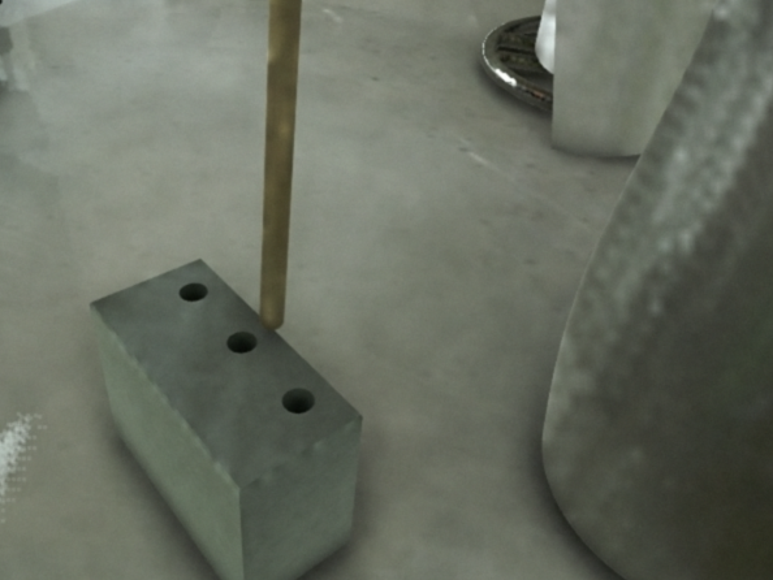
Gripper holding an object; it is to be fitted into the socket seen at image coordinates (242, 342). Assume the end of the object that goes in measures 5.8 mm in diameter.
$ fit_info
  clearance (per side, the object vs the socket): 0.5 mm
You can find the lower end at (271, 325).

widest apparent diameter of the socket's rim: 31 px
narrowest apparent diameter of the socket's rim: 21 px
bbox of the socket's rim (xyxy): [226, 331, 257, 353]
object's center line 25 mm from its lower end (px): (275, 232)
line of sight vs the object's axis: 53°
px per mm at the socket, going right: 4.5
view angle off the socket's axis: 46°
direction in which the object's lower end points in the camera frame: [-0.09, 0.84, 0.53]
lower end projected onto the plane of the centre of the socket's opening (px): (271, 327)
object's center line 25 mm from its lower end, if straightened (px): (270, 238)
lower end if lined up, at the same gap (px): (241, 340)
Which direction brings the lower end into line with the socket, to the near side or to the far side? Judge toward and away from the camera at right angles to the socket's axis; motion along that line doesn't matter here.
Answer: near side
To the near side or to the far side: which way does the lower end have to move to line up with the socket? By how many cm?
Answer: near side, 0.5 cm
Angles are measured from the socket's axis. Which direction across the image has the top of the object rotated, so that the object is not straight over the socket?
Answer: Right
